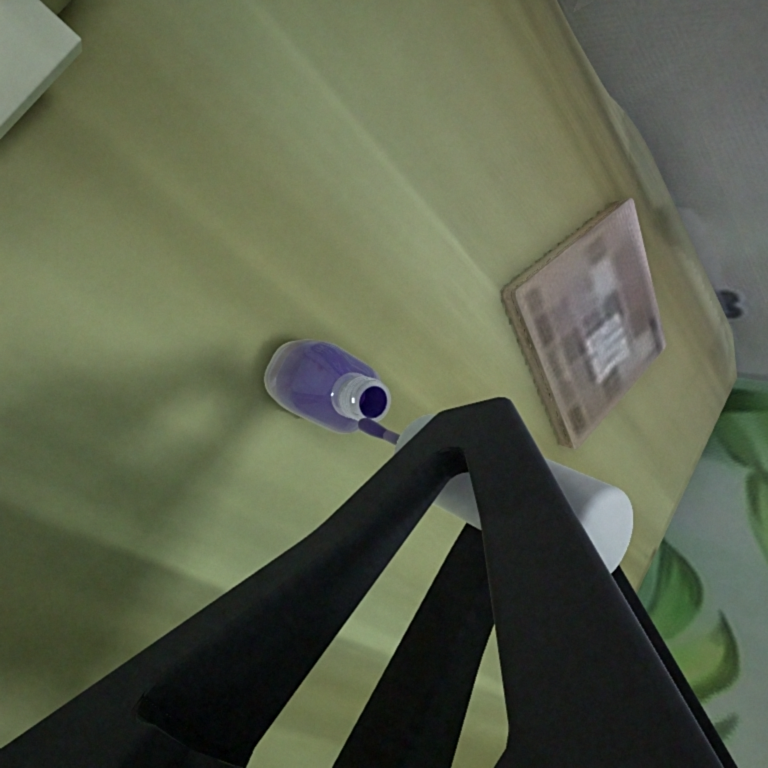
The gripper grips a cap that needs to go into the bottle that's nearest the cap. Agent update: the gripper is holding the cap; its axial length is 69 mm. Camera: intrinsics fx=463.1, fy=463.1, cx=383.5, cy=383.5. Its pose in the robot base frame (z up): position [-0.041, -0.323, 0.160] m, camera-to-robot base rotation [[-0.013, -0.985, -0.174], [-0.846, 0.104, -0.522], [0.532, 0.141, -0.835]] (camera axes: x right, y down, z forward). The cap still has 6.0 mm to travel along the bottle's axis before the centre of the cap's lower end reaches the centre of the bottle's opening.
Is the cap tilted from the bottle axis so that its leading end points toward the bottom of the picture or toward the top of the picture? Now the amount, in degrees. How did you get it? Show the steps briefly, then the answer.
Leading end at (362, 423)
50 mm back along its center line: (505, 490)
If it were straight, that would be at (506, 485)
The difference has a component of 5.3 px toward the bottom of the picture
At about 5.88 px/mm, that's 5.3 / 5.88 = 0.9 mm
Its back end leans asin(0.9 / 50) = 1° that way, so its leading end points toward the top of the picture
=> 1° up
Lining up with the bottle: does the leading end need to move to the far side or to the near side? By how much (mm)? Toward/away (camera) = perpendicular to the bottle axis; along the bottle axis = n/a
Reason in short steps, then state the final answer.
Leading end at (362, 423), bottle at (373, 402)
Gap along the axis ≈ 6.0 mm
Pushed straight in, it lands at (351, 418)
Its miss has a component of 14.8 px to the near side
Scale that way ≈ 3.08 px/mm
Offset = 14.8 / 3.08 = 4.8 mm
=> 4.8 mm to the far side
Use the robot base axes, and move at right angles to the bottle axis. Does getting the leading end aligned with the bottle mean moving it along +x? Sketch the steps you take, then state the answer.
Move toward the bottom of the picture ≈ -6.5 mm, along [-0.90, 0.43, 0.00]
Move to the far side ≈ 4.8 mm, along [-0.43, -0.90, 0.00]
x: -6.5 × -0.9 + 4.8 × -0.43 = 3.8 mm
=> Yes
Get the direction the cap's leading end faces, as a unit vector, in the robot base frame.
[0.02, 0.00, -1.00]
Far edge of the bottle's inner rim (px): (386, 407)
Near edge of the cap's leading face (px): (356, 421)
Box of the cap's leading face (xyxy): [355, 416, 368, 431]
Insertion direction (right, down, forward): [-0.53, -0.14, 0.83]
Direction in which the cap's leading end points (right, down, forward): [-0.53, -0.16, 0.83]
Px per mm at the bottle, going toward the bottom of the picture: 3.6
